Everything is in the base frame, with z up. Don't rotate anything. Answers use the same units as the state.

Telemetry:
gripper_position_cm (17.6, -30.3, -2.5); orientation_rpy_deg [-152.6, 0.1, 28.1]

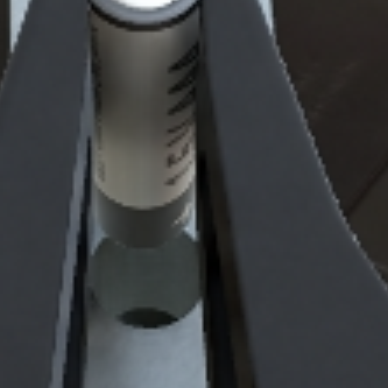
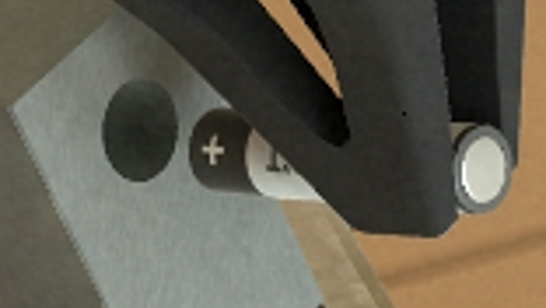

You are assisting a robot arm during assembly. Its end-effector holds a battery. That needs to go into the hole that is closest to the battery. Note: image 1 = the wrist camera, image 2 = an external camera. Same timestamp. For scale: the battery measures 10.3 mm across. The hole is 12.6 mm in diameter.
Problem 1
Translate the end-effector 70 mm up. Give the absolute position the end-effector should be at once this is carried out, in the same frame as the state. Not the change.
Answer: (17.6, -30.3, 4.5)
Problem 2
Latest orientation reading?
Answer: [-152.6, 0.1, 28.1]
